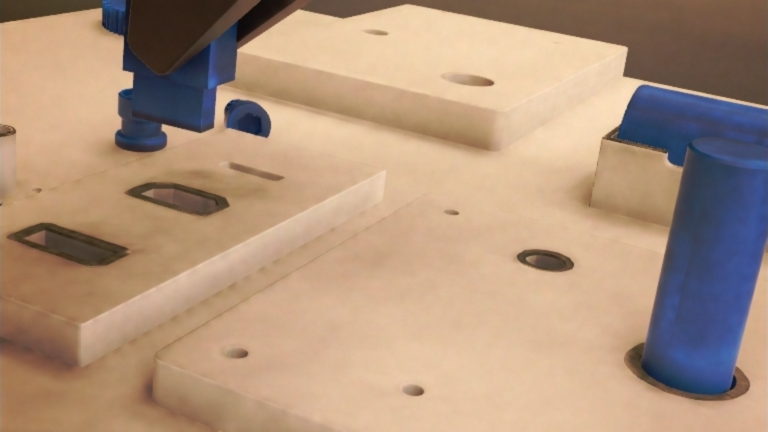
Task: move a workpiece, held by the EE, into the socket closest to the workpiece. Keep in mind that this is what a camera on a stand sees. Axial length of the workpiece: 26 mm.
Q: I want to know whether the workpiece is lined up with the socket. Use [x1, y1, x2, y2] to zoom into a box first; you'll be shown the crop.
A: [50, 0, 280, 230]
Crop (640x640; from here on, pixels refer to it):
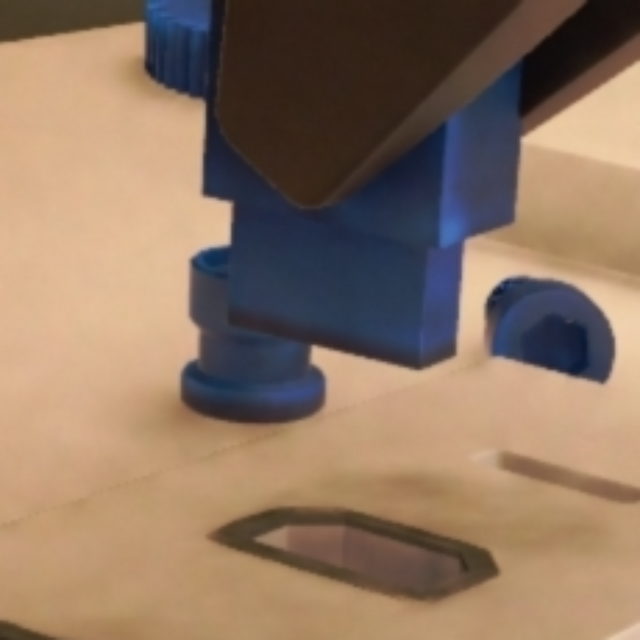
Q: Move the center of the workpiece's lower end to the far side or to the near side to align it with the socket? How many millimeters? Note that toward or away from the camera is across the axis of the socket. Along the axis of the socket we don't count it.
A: far side, 2.1 mm
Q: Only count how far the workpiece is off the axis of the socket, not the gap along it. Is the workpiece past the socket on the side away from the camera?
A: No
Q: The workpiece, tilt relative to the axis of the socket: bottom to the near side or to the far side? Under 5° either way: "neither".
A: neither
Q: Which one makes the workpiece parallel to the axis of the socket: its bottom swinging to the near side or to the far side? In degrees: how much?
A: far side, 0.2°
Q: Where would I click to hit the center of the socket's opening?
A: (365, 548)
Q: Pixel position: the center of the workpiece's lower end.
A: (351, 336)
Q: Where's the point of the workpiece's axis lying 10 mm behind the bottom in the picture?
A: (359, 212)
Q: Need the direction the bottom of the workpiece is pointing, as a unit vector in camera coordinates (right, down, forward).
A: [-0.12, 0.93, 0.34]
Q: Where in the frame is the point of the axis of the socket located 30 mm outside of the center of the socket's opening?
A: (383, 191)
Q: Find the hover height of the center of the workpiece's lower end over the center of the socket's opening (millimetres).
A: 18.6 mm
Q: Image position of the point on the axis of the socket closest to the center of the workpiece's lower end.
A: (376, 330)
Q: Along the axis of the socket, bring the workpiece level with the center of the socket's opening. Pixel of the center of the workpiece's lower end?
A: (342, 556)
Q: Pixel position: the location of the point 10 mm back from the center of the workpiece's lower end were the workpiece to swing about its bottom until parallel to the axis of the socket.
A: (357, 212)
